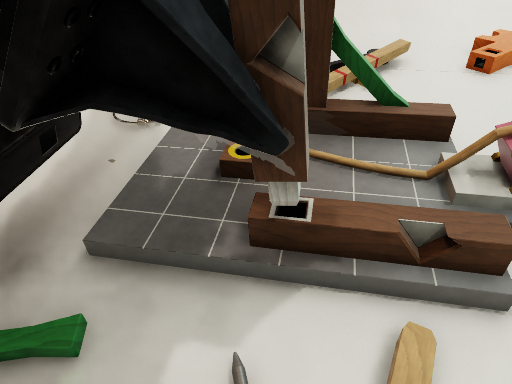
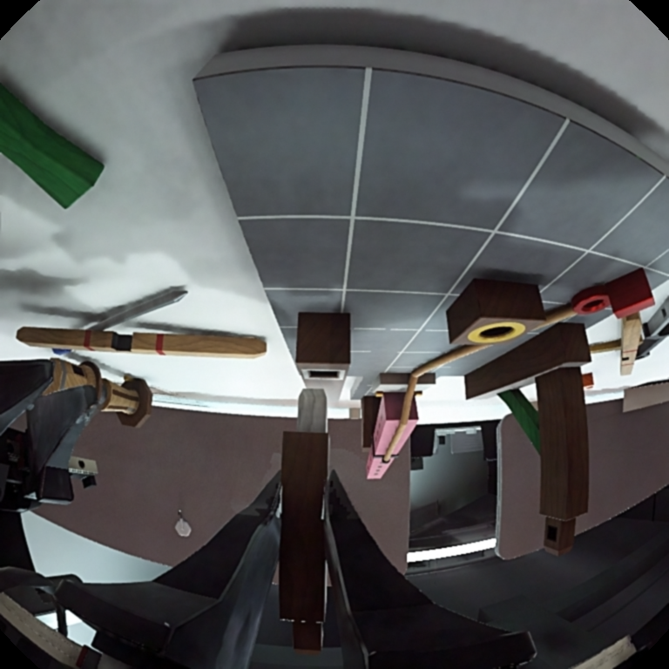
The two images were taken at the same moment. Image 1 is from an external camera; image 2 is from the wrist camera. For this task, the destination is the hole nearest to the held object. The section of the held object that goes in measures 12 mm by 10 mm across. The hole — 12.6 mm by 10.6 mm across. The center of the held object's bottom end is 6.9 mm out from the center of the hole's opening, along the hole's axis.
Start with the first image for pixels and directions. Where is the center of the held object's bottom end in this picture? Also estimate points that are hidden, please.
x=285, y=199
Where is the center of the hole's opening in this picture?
x=291, y=207
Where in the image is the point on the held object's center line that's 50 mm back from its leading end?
x=275, y=86
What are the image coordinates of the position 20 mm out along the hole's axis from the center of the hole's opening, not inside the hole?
x=292, y=170
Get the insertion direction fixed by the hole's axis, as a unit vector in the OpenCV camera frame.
[0.04, 0.79, 0.62]
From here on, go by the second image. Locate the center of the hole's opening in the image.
x=323, y=374
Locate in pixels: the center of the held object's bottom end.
x=314, y=391
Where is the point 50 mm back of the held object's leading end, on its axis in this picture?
x=309, y=527
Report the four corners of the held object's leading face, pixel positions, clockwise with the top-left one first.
x=301, y=387, x=325, y=388, x=326, y=394, x=304, y=394
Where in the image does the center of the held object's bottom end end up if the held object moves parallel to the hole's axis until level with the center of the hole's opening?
x=314, y=373
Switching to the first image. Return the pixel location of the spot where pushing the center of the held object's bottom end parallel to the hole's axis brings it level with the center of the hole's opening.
x=285, y=212
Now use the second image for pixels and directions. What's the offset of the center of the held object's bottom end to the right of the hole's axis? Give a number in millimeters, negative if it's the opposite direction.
-3.4
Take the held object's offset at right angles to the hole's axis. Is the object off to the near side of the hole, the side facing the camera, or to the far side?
near
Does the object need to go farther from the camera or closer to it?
Farther from the camera, by 2.1 mm.
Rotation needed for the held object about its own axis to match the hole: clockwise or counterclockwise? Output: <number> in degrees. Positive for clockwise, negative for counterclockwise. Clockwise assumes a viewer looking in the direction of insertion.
2
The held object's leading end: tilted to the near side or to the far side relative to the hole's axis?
far side
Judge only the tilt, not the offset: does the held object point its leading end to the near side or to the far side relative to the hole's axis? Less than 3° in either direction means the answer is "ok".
far side
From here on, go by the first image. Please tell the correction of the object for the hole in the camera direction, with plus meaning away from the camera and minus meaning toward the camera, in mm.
+3.0 mm
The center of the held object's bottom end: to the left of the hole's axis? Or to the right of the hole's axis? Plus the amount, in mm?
left, 2.6 mm
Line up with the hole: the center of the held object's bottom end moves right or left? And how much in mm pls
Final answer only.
right, 2.6 mm
